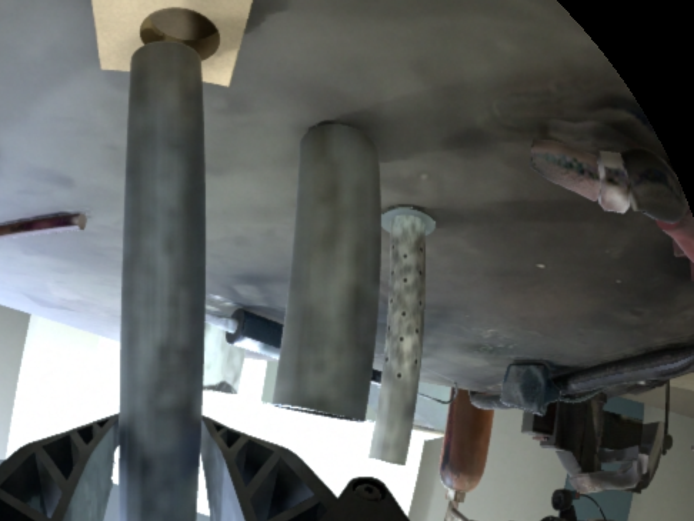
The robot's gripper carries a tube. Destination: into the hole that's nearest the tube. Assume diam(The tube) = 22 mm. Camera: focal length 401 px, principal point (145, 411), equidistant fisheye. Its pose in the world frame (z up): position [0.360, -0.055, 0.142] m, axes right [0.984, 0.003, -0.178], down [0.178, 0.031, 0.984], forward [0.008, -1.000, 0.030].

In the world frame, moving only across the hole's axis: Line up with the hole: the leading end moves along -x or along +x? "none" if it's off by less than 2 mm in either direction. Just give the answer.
+x

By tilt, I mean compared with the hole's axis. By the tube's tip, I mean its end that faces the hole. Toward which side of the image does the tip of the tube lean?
Left

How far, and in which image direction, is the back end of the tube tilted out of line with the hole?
10° to the right

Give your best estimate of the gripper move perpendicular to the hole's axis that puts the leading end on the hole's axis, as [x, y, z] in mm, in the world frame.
[2.9, 7.3, 0.0]

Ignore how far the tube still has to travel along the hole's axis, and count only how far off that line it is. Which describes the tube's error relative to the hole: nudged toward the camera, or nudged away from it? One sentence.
It's nudged away from the camera.

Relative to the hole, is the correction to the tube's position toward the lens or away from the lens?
Toward the lens

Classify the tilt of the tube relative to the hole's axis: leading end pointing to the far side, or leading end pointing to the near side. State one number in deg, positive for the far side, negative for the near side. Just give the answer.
-5

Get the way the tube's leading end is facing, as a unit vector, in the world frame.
[-0.16, 0.11, -0.98]
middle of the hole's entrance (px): (179, 36)
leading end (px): (166, 62)
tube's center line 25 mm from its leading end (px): (165, 121)
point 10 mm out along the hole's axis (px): (175, 54)
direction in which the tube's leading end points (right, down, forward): [0.02, -0.99, -0.14]
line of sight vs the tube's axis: 48°
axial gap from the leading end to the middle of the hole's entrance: 6.1 mm
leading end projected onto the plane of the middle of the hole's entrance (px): (169, 51)
